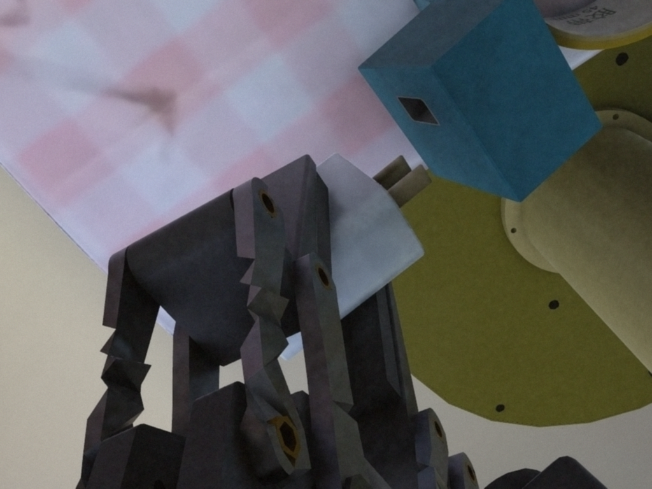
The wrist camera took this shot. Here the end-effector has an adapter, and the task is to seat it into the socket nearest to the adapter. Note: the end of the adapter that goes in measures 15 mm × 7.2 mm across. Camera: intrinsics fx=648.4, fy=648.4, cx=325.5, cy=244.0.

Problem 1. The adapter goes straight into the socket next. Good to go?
Not yet. Tilt the adapter's back end 5.0° down in the image, pivoting on its leading end. Twist it 4.6° counterclockwise, as seen from its back end. Move the adapter 13 mm up in the image. Then push it straight in.
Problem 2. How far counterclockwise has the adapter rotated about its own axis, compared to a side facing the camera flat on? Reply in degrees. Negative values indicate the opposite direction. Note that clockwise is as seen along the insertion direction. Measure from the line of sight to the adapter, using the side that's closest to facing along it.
-26.7
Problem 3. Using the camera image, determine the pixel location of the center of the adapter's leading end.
(417, 167)
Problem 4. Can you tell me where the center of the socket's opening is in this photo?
(417, 110)
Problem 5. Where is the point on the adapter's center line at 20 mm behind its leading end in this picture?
(364, 207)
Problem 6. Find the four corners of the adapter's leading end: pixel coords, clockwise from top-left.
(402, 152), (422, 163), (433, 182), (412, 170)
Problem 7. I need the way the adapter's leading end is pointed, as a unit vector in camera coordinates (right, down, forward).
[0.80, -0.60, 0.04]
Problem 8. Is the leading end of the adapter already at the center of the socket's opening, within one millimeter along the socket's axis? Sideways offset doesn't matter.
No
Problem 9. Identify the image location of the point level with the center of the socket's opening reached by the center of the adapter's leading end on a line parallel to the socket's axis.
(445, 142)
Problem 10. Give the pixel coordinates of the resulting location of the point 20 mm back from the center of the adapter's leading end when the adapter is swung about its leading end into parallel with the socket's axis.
(368, 211)
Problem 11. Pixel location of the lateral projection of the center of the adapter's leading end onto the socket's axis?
(389, 135)
